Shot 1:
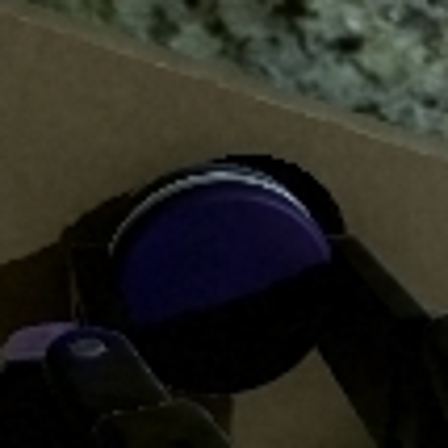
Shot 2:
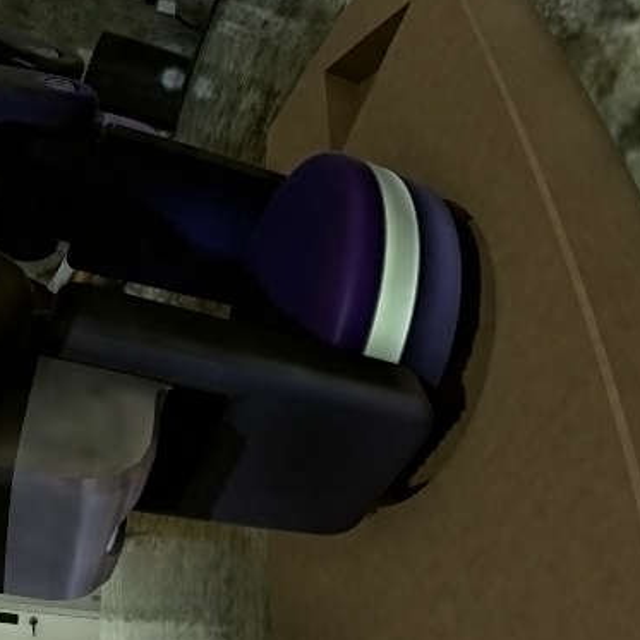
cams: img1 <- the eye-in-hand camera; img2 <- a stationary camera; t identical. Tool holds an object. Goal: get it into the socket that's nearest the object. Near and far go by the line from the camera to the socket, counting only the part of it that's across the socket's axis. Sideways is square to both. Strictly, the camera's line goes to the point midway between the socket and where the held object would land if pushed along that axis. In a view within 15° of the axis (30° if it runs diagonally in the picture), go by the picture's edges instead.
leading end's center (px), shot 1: [207, 265]
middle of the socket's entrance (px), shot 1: [238, 259]
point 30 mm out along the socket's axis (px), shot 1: [283, 335]
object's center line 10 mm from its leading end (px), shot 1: [218, 288]
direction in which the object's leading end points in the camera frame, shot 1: [-0.02, -0.34, 0.94]
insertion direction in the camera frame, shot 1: [-0.02, -0.34, 0.94]
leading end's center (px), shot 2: [370, 323]
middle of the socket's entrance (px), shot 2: [388, 348]
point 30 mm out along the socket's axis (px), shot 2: [158, 291]
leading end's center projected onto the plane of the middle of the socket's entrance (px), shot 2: [373, 324]
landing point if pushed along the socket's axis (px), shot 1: [206, 264]

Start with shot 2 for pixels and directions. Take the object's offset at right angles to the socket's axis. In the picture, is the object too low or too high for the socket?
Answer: It's too high in the picture.

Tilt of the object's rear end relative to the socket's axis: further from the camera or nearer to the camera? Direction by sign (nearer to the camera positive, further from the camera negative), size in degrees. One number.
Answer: 0

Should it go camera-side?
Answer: Yes.

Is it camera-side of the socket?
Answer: No.
